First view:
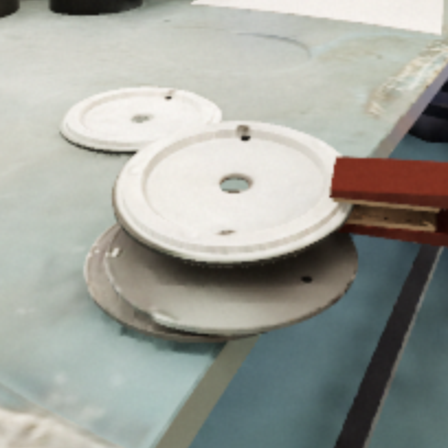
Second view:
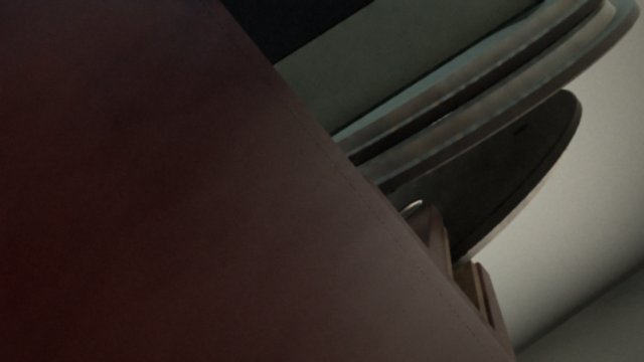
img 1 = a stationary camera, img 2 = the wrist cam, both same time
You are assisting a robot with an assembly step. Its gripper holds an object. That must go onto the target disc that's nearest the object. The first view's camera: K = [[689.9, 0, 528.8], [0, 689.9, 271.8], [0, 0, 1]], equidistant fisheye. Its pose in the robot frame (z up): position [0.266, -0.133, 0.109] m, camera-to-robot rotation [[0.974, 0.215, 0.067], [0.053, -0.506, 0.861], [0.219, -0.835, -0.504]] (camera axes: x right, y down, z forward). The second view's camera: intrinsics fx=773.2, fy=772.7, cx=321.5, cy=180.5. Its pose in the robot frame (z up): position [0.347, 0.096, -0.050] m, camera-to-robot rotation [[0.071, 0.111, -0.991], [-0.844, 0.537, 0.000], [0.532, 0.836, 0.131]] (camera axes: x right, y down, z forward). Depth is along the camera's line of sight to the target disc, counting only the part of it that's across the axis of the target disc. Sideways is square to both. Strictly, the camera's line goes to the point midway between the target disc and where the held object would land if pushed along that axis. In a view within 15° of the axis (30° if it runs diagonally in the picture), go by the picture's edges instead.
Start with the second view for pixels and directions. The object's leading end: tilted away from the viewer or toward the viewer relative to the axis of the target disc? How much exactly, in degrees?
0.0°

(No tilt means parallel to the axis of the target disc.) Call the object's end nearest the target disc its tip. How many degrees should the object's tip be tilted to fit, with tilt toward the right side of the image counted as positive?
7.1°

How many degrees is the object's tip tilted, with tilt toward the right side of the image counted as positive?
-7.1°

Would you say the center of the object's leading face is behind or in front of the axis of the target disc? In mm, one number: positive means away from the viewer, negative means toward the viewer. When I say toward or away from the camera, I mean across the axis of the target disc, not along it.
5.0
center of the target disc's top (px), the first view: (231, 247)
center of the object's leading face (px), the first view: (234, 187)
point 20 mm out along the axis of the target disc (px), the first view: (232, 198)
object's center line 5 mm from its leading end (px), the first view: (234, 176)
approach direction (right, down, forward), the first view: [-0.22, 0.84, 0.50]
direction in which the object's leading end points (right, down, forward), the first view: [-0.23, 0.76, 0.60]
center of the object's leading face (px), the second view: (402, 213)
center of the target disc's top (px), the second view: (439, 122)
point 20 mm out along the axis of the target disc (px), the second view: (484, 196)
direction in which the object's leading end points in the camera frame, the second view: [-0.63, -0.77, -0.12]
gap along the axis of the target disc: 14.9 mm
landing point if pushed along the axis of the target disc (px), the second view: (370, 161)
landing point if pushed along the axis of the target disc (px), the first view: (233, 222)
